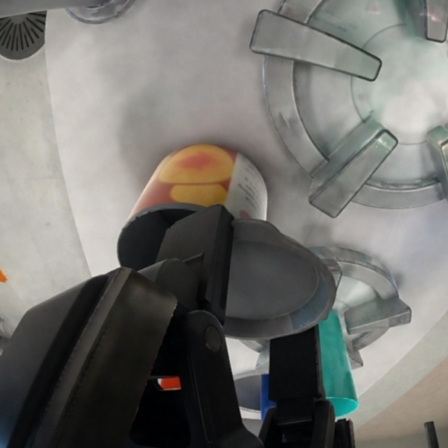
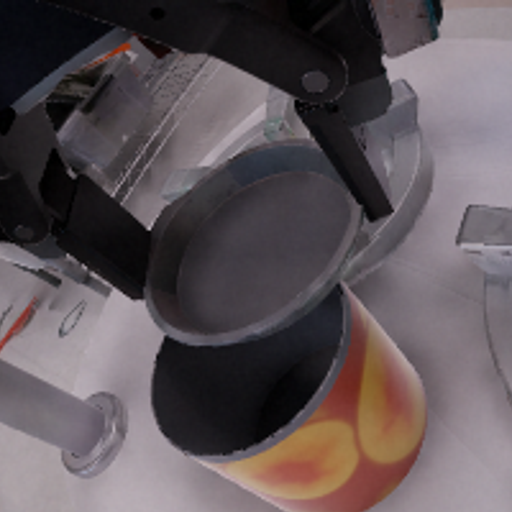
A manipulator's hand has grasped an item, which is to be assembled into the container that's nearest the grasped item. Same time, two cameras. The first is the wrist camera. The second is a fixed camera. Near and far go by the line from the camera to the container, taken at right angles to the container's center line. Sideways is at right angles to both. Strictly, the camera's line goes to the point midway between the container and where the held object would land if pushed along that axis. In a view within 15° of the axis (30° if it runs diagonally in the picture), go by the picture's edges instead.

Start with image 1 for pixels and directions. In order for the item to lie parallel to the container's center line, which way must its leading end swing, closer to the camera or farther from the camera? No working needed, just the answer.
farther

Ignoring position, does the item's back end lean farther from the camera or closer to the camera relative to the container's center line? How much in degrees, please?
farther, 4 degrees

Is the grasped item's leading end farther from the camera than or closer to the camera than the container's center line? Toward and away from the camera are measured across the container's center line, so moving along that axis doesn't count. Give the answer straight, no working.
closer

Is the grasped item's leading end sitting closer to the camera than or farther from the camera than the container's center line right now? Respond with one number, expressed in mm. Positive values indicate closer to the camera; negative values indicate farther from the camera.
7.4
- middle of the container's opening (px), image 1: [186, 269]
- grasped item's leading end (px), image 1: [247, 280]
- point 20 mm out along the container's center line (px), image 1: [176, 307]
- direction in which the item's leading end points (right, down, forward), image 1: [0.06, -0.73, 0.68]
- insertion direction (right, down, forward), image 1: [0.05, -0.68, 0.73]
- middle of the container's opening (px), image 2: [238, 345]
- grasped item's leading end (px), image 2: [261, 250]
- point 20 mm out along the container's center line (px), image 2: [187, 306]
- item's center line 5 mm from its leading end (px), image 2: [250, 240]
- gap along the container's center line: 6.4 mm
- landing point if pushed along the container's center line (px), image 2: [274, 264]
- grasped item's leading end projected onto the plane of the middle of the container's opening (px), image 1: [248, 268]

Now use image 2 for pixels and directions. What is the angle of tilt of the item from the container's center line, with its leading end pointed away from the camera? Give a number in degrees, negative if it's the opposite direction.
4

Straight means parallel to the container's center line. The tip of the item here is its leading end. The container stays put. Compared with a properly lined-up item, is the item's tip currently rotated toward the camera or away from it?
The tip is rotated 4° away from the camera.
